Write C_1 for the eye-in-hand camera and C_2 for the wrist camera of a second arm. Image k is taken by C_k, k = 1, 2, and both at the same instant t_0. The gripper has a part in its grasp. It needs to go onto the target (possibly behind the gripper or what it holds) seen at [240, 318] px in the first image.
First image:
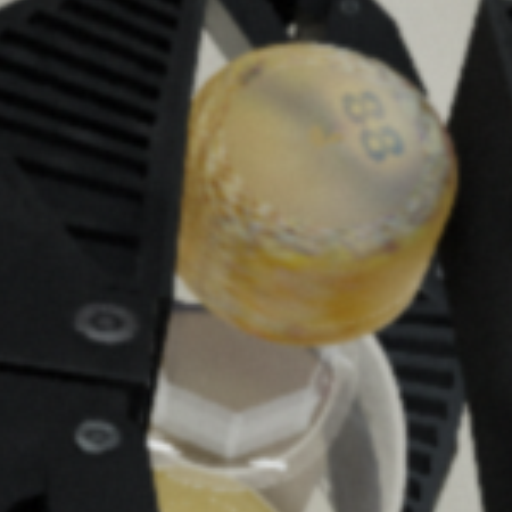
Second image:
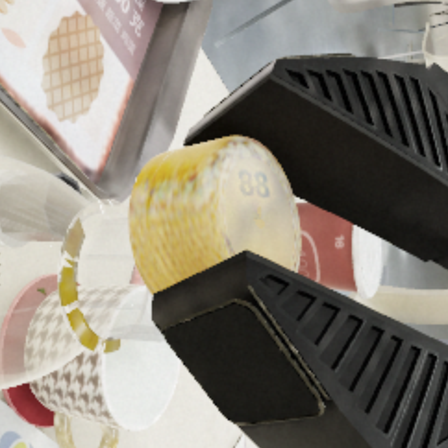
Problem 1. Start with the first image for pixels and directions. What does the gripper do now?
Tilt the part's rear end 3° left and 12° closer to the camera, pivoting on its leading end. Move the part 4 mm left and 10 mm closer to the camera. Then slide it straight on.
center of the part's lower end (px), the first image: (295, 232)
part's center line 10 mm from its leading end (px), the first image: (312, 180)
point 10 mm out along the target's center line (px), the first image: (247, 284)
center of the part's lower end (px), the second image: (183, 234)
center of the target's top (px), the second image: (173, 278)
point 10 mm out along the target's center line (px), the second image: (219, 280)
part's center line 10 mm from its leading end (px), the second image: (229, 226)
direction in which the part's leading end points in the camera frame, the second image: [-0.75, 0.12, 0.65]
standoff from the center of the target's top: 6 mm
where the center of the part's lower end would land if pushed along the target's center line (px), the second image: (157, 234)
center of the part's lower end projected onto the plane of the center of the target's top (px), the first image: (290, 251)
